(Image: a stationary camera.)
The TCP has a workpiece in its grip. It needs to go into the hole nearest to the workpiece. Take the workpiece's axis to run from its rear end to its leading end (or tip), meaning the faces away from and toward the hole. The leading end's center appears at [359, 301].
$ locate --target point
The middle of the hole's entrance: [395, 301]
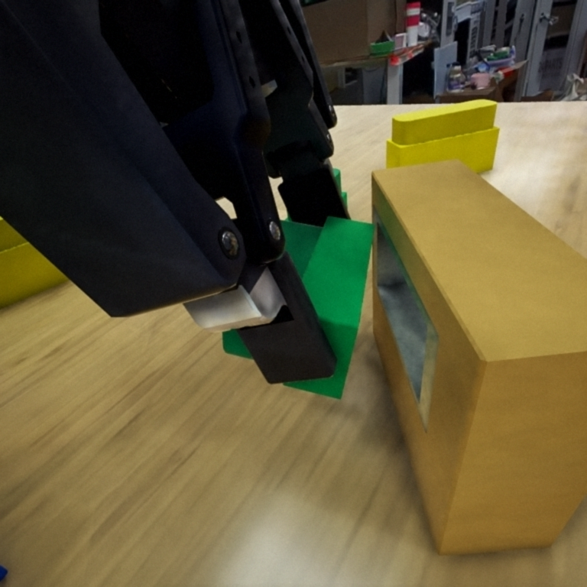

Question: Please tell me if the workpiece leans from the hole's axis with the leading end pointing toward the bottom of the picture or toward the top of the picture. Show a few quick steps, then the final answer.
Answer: Leading end at [359, 301]
10 mm back along its center line: [331, 295]
If it were straight, that would be at [331, 305]
The difference has a component of 9.1 px toward the top of the picture
At about 2.82 px/mm, that's 9.1 / 2.82 = 3.2 mm
Its rear end leans asin(3.2 / 10) = 19° that way, so its leading end points toward the bottom of the picture
=> Down

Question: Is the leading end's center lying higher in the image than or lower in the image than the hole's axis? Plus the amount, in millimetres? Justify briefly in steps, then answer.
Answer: Leading end at [359, 301], hole at [395, 301]
Gap along the axis ≈ 12.6 mm
Pushed straight in, it lands at [396, 297]
Its miss has a component of 3.5 px toward the top of the picture
Scale that way ≈ 2.85 px/mm
Offset = 3.5 / 2.85 = 1.2 mm
=> Higher, 1.2 mm

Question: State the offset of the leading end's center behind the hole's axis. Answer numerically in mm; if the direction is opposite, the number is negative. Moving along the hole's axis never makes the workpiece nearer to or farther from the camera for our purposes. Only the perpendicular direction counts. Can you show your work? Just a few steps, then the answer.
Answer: Leading end at [359, 301], hole at [395, 301]
Gap along the axis ≈ 12.6 mm
Pushed straight in, it lands at [396, 297]
Its miss has a component of 0.8 px toward the viewer
Scale that way ≈ 0.6 px/mm
Offset = 0.8 / 0.6 = 1.3 mm
=> -1.3

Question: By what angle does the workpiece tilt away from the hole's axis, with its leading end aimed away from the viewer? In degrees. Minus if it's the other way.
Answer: -4

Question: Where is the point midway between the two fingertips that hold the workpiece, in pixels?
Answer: [327, 311]

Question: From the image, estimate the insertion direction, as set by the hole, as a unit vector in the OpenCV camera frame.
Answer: [0.99, -0.12, -0.06]

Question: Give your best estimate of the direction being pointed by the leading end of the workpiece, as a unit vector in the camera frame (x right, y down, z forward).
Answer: [0.97, 0.20, -0.15]

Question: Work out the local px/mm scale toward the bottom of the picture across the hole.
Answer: 2.8

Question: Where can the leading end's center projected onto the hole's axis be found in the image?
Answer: [359, 305]

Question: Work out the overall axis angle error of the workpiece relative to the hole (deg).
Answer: 19 degrees
